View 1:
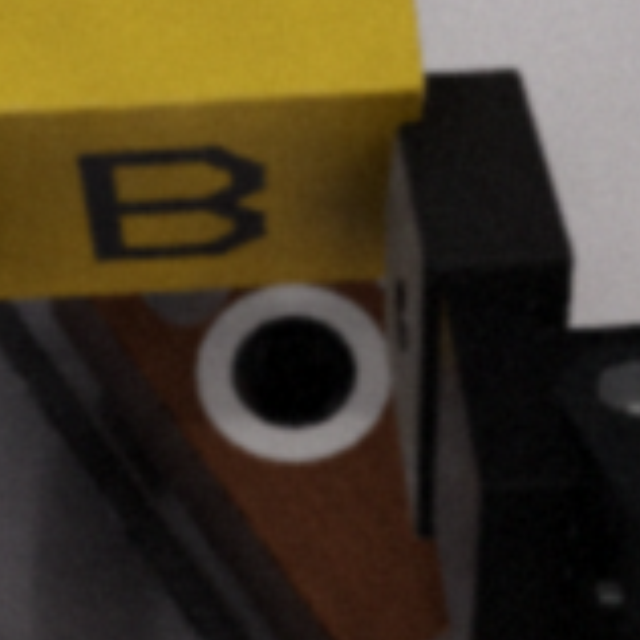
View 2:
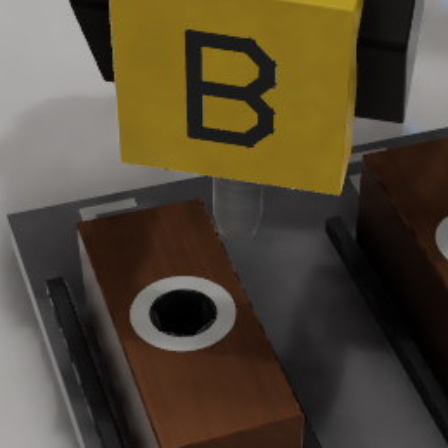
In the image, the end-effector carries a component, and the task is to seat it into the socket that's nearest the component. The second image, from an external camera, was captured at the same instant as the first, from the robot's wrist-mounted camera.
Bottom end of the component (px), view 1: x=186, y=295
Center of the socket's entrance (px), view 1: x=294, y=372
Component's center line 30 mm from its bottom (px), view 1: x=166, y=72
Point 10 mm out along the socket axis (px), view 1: x=295, y=312
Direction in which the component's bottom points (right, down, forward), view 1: [0.03, 0.54, 0.84]
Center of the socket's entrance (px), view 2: x=183, y=312
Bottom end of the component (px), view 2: x=237, y=230
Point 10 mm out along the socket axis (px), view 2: x=180, y=257
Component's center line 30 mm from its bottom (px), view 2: x=239, y=14
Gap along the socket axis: 15.3 mm
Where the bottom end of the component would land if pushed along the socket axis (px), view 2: x=237, y=316
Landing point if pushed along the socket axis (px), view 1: x=194, y=388

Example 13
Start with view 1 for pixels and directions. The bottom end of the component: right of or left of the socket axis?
Left

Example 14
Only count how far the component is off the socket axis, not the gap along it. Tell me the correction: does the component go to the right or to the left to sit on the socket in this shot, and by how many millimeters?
To the right, 7.2 millimeters

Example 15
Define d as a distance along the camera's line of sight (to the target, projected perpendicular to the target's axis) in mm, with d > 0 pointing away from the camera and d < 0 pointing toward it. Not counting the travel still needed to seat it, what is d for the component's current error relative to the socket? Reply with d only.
-1.1

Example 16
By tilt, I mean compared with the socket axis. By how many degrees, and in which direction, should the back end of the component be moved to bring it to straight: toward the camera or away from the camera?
3°, away from the camera

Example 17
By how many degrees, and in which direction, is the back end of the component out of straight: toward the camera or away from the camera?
3°, toward the camera

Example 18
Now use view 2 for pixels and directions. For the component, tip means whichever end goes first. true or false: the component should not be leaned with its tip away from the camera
false

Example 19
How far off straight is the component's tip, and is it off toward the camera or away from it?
3°, toward the camera

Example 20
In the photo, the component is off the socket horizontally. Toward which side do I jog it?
The left side
